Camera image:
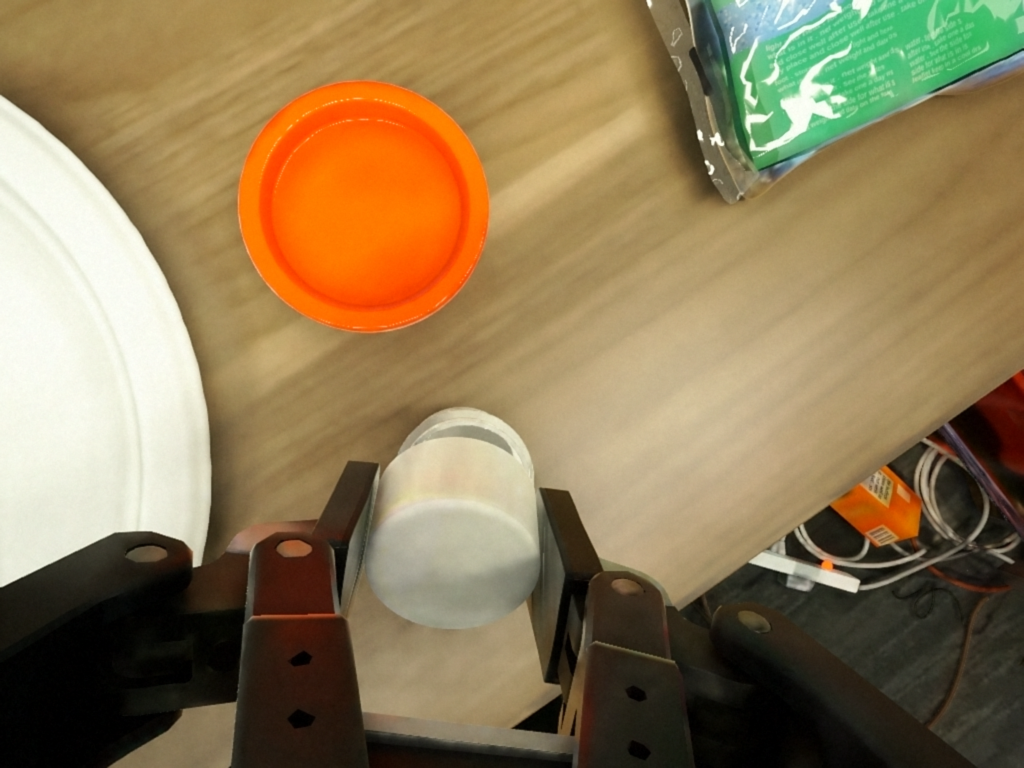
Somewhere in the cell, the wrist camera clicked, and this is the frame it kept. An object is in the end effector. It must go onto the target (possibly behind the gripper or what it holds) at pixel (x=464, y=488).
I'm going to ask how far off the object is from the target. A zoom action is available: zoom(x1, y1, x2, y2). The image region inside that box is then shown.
zoom(260, 370, 540, 650)
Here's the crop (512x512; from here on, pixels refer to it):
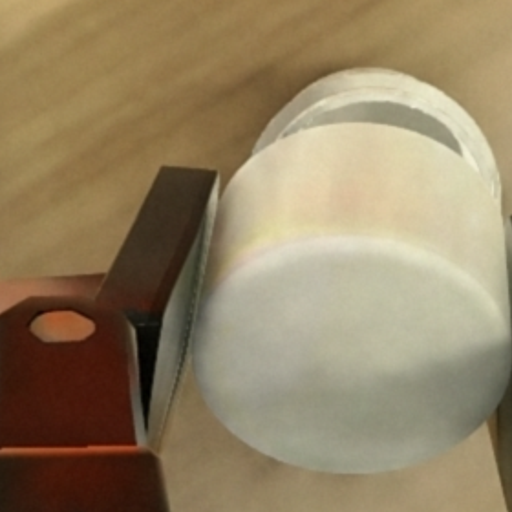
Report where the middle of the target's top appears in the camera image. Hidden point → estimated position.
[374, 216]
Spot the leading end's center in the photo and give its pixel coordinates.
[359, 240]
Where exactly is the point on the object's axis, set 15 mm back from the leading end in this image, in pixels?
[353, 335]
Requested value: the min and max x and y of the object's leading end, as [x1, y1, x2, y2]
[213, 120, 503, 347]
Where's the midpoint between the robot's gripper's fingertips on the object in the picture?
[351, 269]
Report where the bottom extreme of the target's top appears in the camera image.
[374, 341]
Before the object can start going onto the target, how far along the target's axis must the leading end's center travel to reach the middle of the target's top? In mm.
Can't tell exactly from nearly end-on: roughly 0 to 16 mm. A side view would settle it.
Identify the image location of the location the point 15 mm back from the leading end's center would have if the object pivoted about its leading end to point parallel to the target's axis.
[359, 264]
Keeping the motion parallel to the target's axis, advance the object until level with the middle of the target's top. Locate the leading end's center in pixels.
[359, 228]
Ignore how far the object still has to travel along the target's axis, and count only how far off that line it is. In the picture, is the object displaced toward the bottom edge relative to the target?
Yes
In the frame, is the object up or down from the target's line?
It's down from the line in the frame.
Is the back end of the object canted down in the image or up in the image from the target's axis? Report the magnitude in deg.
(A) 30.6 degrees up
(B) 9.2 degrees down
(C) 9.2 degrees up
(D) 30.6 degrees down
D
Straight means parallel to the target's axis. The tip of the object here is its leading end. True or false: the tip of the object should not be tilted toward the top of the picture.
True
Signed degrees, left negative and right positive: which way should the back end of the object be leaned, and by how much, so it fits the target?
+2.3°
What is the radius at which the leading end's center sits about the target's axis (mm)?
2
